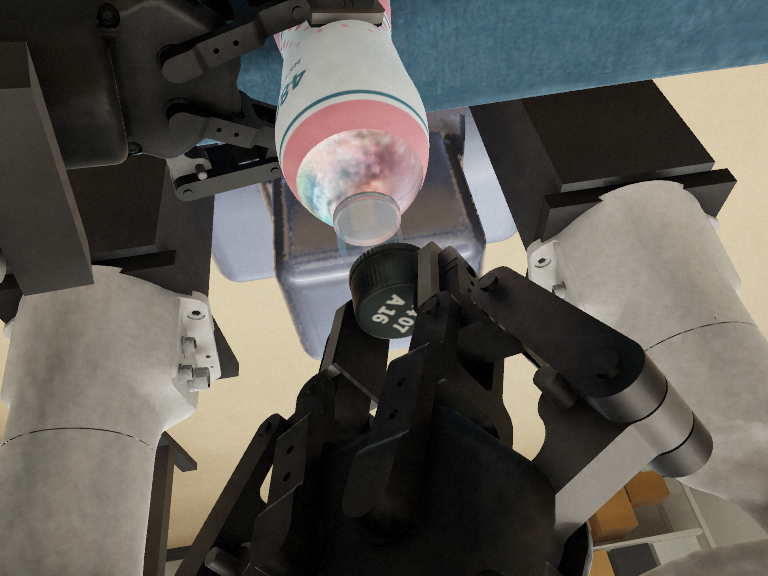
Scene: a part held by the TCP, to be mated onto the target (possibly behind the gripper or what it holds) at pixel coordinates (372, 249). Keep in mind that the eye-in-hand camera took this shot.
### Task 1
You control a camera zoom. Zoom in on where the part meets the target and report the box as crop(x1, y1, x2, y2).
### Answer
crop(300, 220, 460, 380)
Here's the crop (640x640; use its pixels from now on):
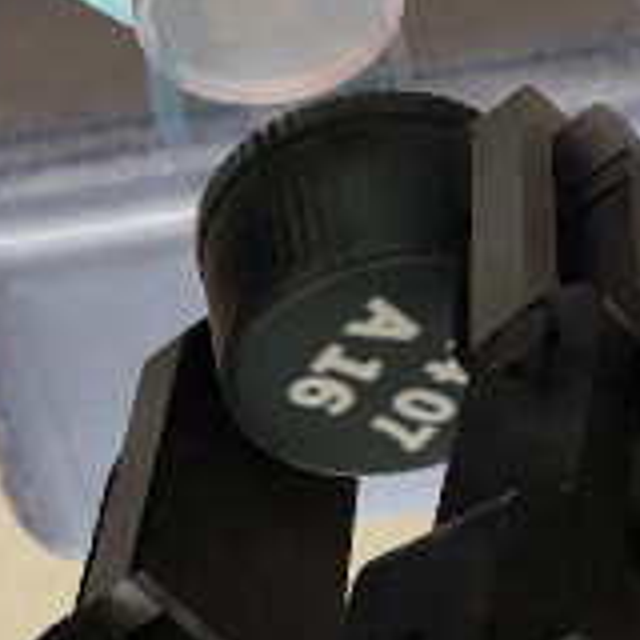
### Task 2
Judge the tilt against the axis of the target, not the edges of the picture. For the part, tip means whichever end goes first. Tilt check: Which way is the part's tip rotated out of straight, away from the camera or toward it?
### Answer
The tip is rotated 6° away from the camera.
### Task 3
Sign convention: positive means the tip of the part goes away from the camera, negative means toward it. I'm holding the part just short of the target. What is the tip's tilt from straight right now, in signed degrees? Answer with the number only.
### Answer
6
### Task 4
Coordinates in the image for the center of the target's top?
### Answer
[288, 117]
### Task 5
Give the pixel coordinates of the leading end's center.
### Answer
[365, 218]
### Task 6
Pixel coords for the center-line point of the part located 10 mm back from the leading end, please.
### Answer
[382, 298]
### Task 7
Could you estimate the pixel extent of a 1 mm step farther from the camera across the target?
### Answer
7.0
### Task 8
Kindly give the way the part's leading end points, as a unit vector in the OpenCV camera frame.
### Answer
[-0.15, -0.72, 0.68]
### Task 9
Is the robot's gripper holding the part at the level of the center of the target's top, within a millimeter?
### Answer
no
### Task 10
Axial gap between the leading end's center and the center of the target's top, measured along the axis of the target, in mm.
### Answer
13.8 mm
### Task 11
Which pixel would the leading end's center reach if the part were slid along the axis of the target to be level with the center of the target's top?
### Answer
[343, 104]
